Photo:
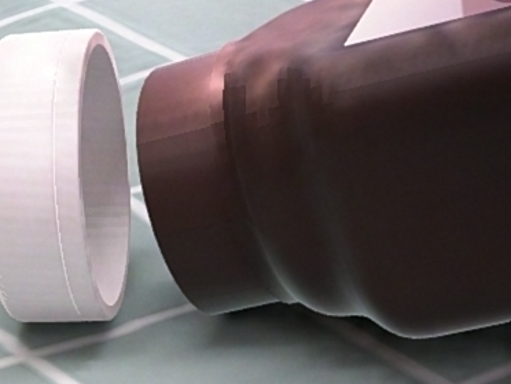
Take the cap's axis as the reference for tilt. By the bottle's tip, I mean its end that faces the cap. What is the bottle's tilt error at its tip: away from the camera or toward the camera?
The tip is off by 13° away from the camera.
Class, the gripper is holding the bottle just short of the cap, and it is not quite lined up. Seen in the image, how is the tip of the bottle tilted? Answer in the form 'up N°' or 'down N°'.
down 10°
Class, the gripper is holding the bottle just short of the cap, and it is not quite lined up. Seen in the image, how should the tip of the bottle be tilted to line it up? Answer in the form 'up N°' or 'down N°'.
up 10°
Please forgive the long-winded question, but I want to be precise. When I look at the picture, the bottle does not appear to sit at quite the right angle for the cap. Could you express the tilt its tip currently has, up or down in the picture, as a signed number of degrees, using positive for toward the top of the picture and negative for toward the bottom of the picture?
-10°
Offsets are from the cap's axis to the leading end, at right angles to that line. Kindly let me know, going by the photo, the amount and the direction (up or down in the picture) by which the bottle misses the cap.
Down, 2.6 mm
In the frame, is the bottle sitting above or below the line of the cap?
Below
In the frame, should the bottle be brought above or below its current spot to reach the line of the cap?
Above
